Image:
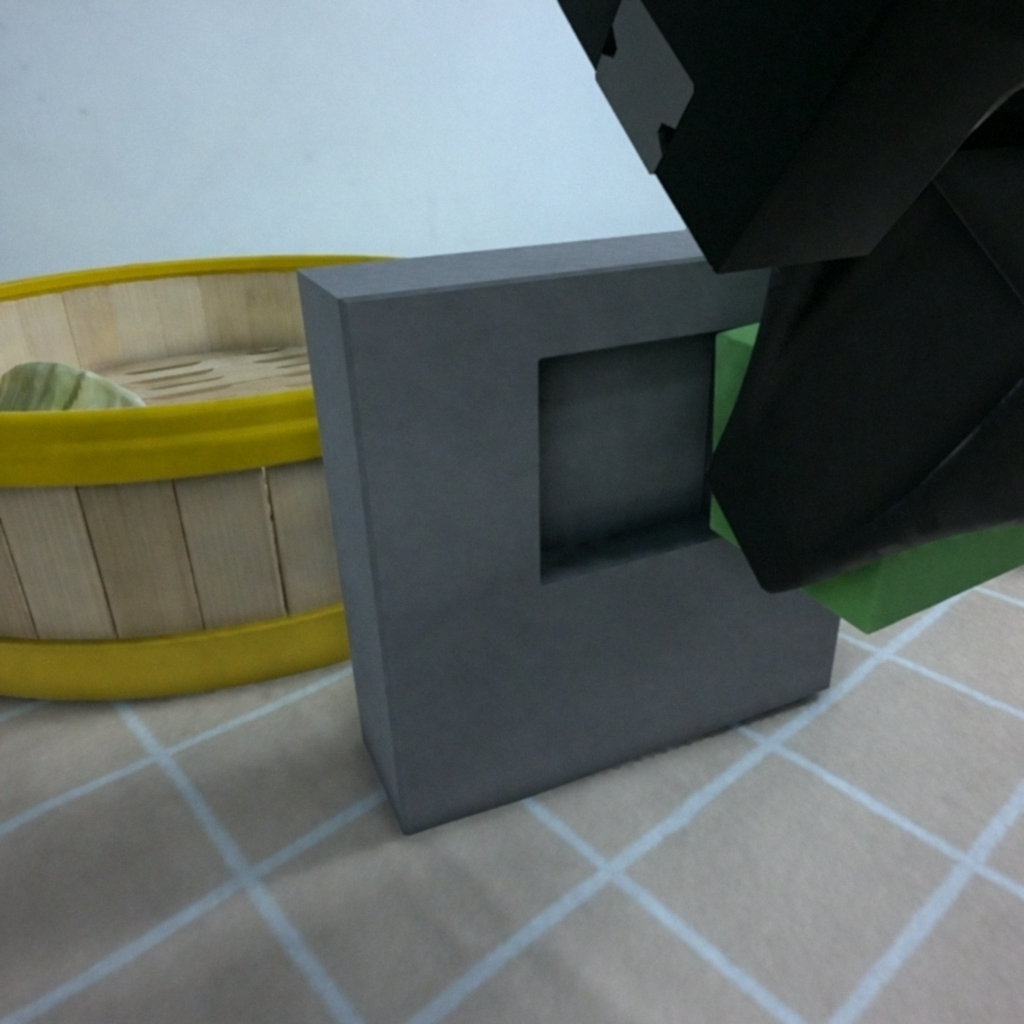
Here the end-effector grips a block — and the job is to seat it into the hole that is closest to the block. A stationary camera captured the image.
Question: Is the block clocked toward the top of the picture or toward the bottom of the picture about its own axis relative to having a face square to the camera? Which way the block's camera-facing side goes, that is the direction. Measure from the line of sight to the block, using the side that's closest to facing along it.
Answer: down
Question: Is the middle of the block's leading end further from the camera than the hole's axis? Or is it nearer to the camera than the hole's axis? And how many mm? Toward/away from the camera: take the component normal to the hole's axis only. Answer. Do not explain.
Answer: further, 16.9 mm
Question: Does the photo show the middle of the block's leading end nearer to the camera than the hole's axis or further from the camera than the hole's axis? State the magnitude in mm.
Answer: further, 16.9 mm
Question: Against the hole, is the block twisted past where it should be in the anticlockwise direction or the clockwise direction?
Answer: anticlockwise
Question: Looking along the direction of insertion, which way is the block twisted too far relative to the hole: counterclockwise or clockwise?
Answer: counterclockwise
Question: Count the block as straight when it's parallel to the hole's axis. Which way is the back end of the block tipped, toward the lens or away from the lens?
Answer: Away from the lens
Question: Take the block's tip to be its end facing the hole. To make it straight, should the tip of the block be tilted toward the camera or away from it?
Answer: The tip should be tilted 2° away from the camera.
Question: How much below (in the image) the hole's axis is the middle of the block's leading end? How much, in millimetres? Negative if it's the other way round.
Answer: -17.4
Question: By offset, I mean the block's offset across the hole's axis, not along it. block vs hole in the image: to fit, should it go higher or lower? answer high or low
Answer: low
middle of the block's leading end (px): (796, 409)
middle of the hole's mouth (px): (646, 456)
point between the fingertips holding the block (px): (845, 496)
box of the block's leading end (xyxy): [708, 285, 888, 528]
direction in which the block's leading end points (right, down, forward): [-0.43, -0.41, 0.80]
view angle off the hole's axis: 39 degrees
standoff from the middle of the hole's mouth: 8.2 mm
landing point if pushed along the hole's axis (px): (763, 396)
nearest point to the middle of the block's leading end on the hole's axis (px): (674, 473)
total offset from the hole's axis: 24.3 mm
